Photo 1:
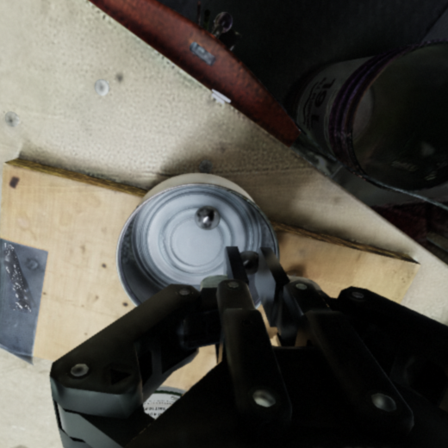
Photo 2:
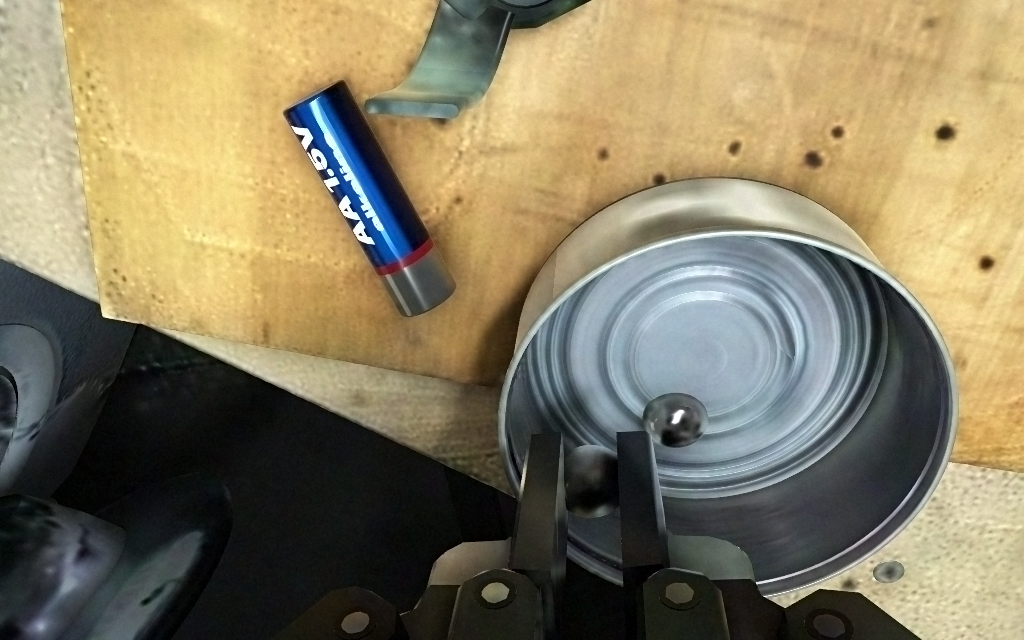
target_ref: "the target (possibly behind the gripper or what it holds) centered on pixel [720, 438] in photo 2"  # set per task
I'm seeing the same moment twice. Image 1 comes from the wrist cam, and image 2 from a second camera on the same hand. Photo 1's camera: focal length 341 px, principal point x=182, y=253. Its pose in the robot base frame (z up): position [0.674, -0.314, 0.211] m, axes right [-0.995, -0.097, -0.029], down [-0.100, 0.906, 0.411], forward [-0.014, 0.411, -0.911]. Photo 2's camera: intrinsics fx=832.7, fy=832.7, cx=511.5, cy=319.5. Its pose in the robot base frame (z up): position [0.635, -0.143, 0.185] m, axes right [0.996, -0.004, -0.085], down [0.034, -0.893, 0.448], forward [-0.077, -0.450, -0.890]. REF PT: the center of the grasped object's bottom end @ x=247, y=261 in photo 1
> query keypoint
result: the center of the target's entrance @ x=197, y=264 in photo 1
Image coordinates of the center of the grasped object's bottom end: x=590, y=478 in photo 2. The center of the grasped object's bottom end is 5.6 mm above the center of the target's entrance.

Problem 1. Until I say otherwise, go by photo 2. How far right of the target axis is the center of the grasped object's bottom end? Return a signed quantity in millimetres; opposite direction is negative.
-25.3
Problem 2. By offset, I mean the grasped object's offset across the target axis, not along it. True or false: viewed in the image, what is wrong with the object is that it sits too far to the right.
False
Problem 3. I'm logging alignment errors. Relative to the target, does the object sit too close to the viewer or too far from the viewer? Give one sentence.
It sits too far from the viewer.
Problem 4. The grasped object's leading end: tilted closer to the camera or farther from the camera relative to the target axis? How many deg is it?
farther, 11°
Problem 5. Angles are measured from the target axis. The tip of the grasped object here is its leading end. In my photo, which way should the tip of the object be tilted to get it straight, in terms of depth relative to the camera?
Toward the camera
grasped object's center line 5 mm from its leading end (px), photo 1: x=248, y=268
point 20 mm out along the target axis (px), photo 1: x=197, y=282
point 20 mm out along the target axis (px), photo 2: x=736, y=505
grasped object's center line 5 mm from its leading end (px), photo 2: x=590, y=490
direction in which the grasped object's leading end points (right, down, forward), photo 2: [0.10, -0.27, 0.96]
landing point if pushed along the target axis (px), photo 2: x=590, y=461
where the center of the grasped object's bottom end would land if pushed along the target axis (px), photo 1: x=245, y=257
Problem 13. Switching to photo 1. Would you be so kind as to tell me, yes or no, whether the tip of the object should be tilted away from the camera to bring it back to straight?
Yes
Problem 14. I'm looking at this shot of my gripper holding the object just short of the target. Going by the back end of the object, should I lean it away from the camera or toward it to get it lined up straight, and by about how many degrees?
Toward the camera, 11°
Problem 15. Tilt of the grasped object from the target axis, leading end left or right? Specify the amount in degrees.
right, 2°
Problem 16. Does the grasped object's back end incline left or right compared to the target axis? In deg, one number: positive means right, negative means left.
-2
